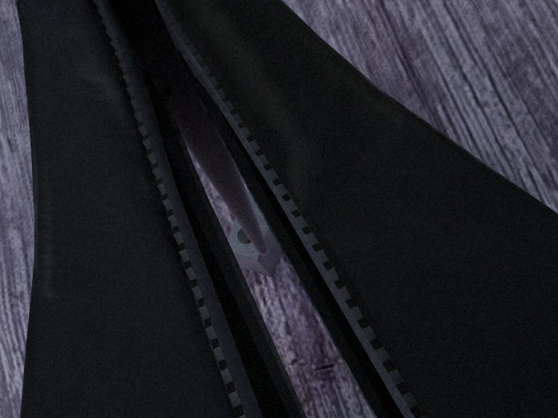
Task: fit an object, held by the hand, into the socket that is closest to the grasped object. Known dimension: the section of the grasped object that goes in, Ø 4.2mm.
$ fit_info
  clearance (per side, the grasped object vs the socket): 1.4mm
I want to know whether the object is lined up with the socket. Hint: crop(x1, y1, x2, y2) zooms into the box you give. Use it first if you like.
crop(210, 200, 310, 300)
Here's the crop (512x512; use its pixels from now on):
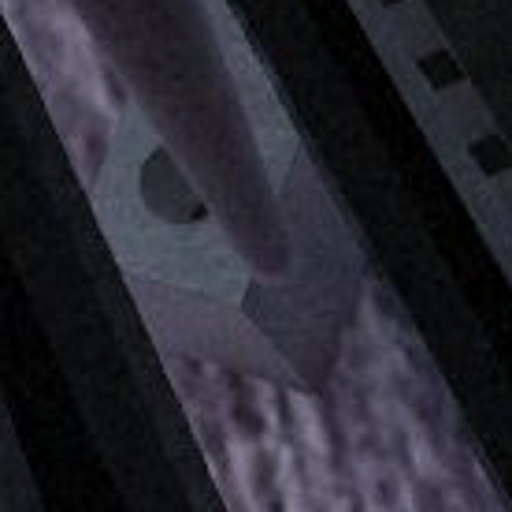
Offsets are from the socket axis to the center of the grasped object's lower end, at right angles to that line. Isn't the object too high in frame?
No
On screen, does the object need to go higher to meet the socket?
Yes
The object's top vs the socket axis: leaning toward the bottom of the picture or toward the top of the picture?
Down
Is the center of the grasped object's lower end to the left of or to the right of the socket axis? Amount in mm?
7.7 mm right
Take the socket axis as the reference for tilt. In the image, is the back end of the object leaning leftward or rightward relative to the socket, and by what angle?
Rightward, 7°
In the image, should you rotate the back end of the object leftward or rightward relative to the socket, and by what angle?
Leftward, 7°
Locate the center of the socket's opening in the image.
(182, 180)
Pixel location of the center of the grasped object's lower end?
(275, 266)
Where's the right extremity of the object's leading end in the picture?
(300, 265)
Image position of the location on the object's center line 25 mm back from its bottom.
(249, 213)
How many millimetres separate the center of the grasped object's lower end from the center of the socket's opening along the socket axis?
0.5 mm
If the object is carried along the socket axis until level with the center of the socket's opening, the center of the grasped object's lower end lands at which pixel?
(277, 267)
